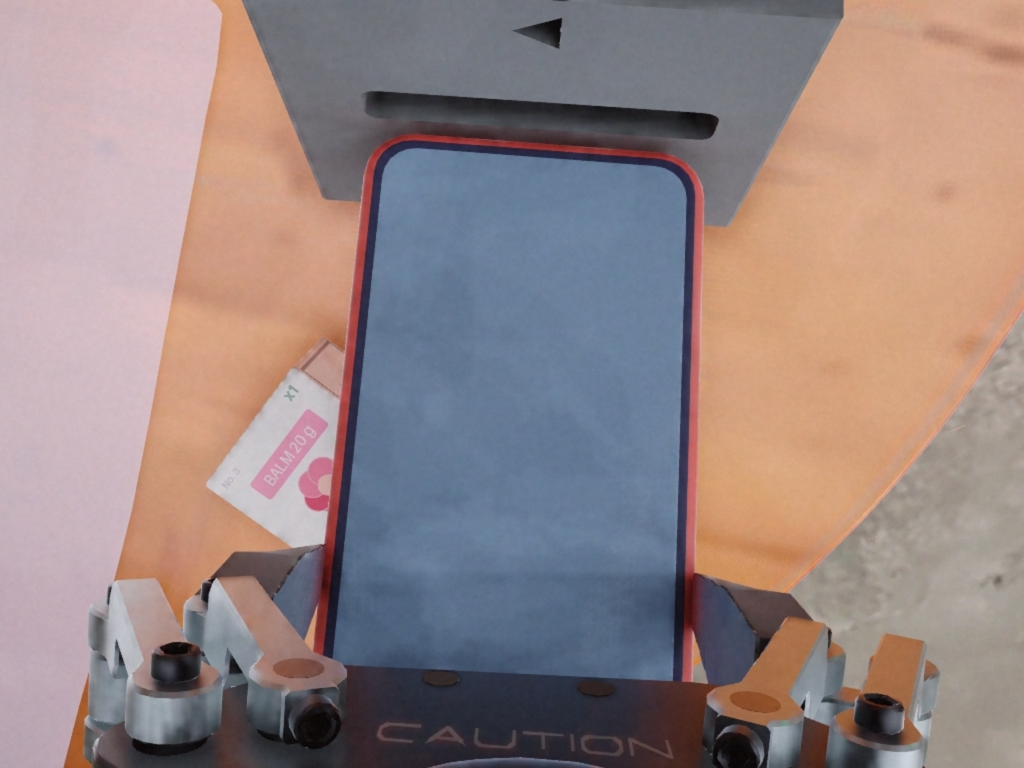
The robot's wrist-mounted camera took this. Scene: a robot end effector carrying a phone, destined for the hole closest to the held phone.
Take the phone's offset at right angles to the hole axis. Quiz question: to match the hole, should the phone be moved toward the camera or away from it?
Toward it
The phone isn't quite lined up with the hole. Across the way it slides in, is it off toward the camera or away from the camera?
away
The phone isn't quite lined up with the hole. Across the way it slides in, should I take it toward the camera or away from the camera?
toward
